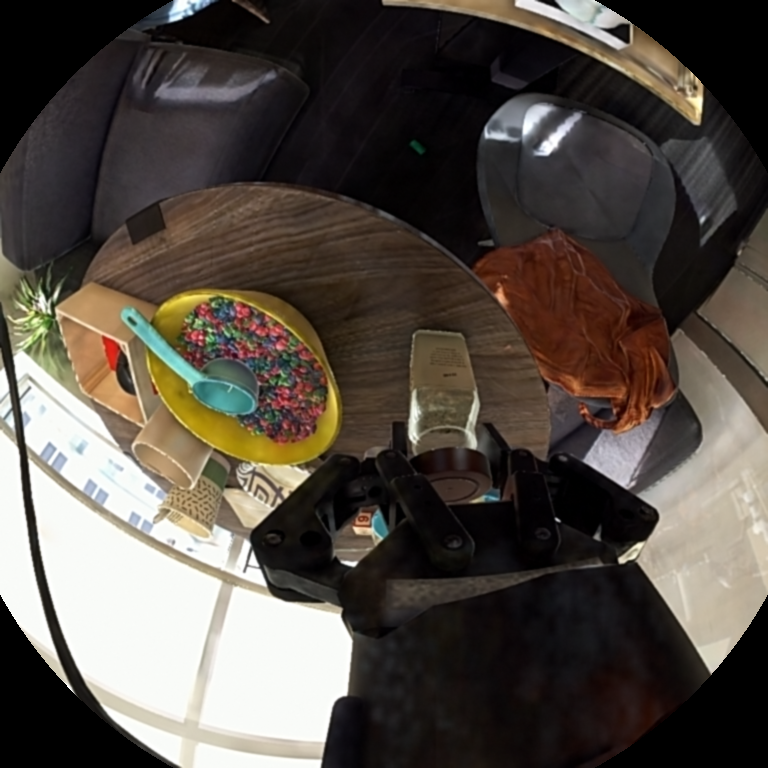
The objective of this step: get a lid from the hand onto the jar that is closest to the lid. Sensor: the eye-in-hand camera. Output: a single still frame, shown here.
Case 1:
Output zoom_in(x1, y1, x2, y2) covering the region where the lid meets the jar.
zoom_in(370, 370, 540, 540)
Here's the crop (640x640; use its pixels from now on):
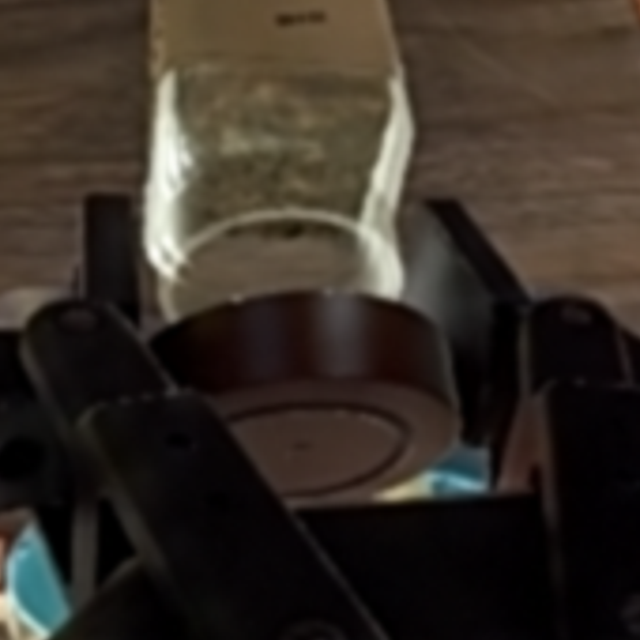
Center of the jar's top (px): (281, 291)
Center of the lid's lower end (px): (287, 374)
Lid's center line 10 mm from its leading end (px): (293, 439)
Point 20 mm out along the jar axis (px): (287, 398)
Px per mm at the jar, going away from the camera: 3.9
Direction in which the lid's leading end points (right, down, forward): [0.04, -0.71, 0.70]
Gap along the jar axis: 22.6 mm
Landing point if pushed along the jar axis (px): (280, 249)
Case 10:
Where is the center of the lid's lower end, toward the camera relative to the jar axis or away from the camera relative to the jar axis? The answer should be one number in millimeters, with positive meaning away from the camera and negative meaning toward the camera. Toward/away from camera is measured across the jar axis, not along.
-10.2
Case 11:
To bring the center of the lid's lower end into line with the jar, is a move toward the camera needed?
No
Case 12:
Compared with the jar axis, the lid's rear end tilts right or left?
Right
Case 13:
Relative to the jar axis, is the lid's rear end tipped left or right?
Right
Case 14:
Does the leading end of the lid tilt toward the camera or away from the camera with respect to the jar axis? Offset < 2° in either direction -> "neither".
Toward
